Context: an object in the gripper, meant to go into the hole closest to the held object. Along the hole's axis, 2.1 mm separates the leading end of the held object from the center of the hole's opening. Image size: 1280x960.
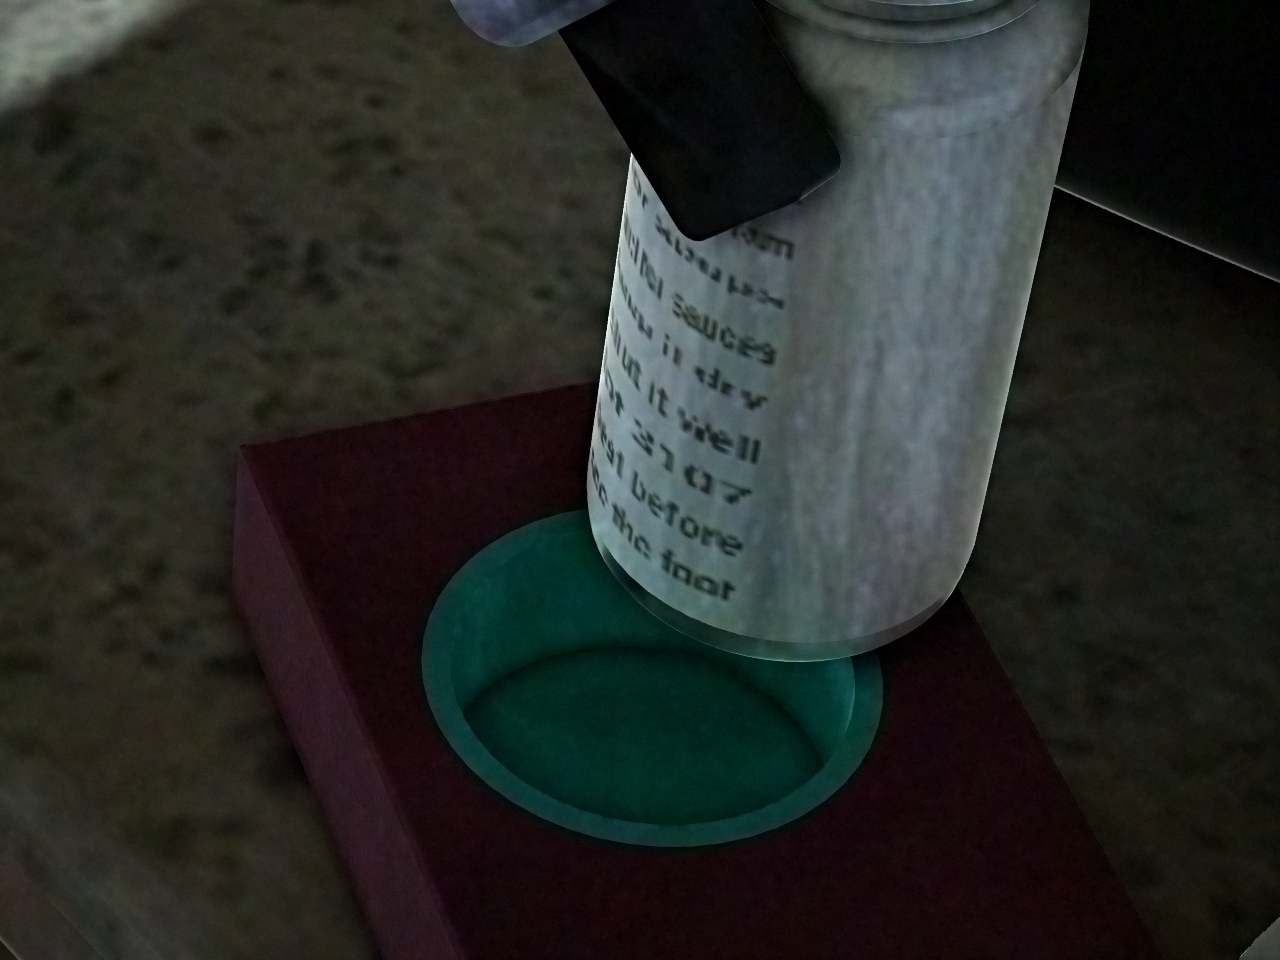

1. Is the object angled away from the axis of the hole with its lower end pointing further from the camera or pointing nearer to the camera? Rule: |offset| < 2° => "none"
none
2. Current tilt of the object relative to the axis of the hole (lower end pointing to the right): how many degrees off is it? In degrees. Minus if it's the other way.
-1
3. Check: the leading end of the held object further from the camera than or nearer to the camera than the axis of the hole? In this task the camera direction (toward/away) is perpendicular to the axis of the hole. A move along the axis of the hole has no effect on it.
Further
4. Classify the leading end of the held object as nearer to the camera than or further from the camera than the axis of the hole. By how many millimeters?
Further, 23.0 mm
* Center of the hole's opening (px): [653, 670]
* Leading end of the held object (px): [776, 532]
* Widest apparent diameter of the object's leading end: 370 px
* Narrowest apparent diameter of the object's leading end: 263 px
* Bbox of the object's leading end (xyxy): [593, 402, 958, 670]
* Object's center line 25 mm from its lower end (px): [803, 381]
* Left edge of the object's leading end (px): [593, 502]
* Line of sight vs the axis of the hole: 43°
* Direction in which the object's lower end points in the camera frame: [-0.10, 0.70, 0.71]
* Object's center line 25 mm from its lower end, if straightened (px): [801, 379]
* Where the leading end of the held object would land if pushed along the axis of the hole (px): [774, 545]
